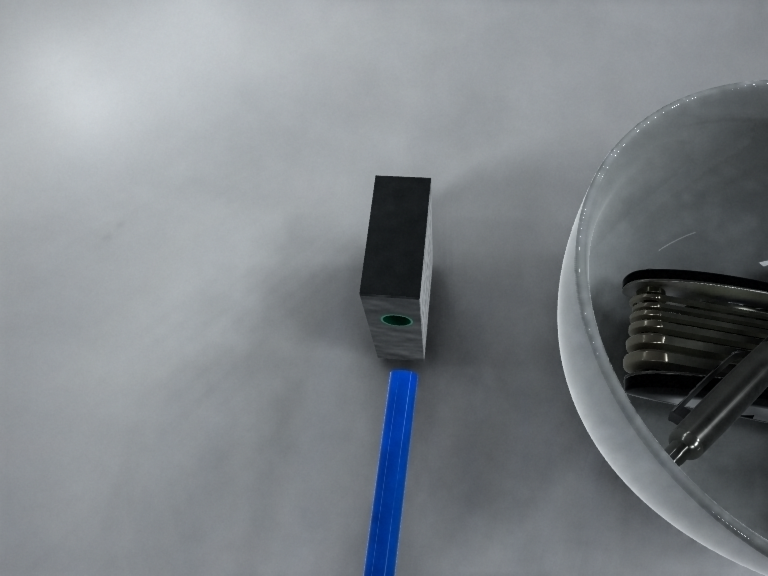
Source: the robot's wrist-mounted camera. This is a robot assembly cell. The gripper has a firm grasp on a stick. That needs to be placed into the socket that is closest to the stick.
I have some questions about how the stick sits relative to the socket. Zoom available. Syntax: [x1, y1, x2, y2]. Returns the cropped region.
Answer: [270, 260, 540, 530]
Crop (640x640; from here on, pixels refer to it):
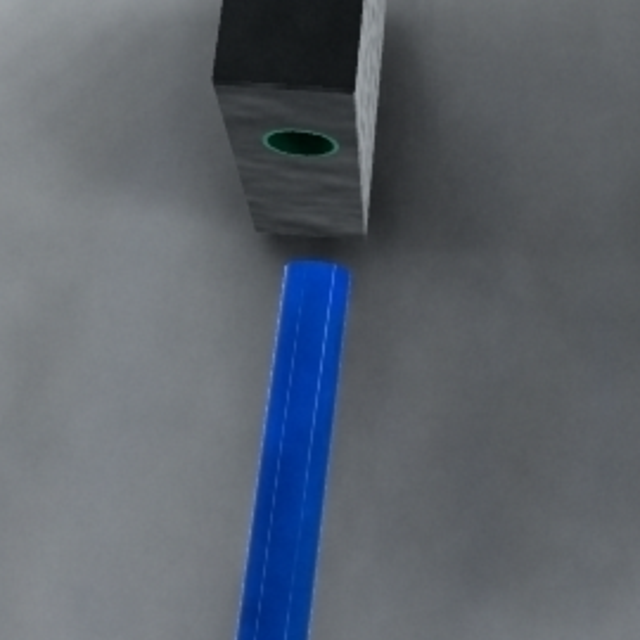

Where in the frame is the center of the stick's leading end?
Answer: (318, 270)

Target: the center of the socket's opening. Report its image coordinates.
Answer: (300, 143)

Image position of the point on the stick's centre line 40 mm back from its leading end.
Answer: (277, 614)

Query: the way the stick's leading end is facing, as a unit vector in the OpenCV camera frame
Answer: [0.13, -0.91, 0.40]

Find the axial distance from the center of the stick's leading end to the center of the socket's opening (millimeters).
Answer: 20.8 mm

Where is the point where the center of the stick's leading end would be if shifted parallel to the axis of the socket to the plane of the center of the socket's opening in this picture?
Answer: (333, 114)

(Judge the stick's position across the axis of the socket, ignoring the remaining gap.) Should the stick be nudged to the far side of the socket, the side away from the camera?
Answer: Yes

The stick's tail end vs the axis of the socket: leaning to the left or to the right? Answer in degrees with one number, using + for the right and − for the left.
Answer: -1

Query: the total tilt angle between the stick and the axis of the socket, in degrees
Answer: 1°
